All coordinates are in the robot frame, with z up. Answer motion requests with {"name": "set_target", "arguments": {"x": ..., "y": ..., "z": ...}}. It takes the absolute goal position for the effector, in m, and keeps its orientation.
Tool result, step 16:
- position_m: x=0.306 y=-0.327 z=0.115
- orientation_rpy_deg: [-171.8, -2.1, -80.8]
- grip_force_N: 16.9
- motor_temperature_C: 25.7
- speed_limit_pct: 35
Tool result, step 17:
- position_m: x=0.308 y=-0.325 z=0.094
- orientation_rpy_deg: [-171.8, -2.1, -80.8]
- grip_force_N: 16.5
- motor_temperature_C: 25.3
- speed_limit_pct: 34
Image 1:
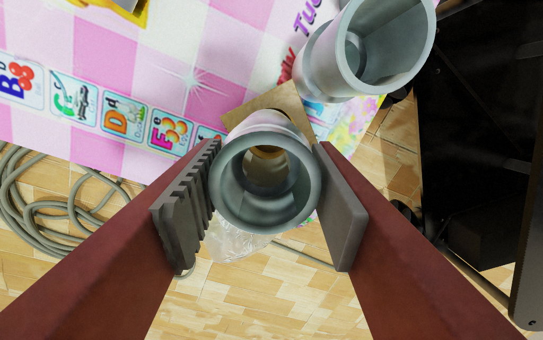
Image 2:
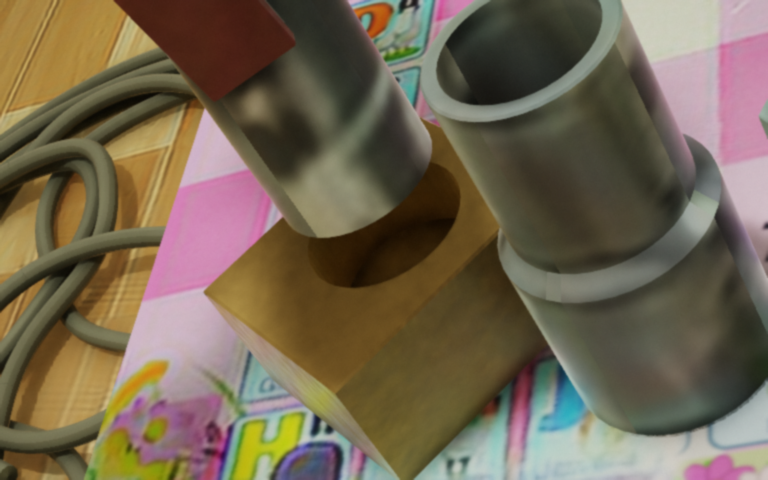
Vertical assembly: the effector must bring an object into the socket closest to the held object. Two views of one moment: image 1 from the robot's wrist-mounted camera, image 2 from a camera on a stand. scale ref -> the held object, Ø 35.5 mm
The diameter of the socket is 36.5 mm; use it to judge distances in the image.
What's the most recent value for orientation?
[-171.8, -2.1, -80.8]
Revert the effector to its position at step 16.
{"name": "set_target", "arguments": {"x": 0.306, "y": -0.327, "z": 0.115}}
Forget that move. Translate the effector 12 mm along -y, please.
{"name": "set_target", "arguments": {"x": 0.308, "y": -0.337, "z": 0.094}}
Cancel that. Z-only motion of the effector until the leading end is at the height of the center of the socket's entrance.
{"name": "set_target", "arguments": {"x": 0.308, "y": -0.325, "z": 0.082}}
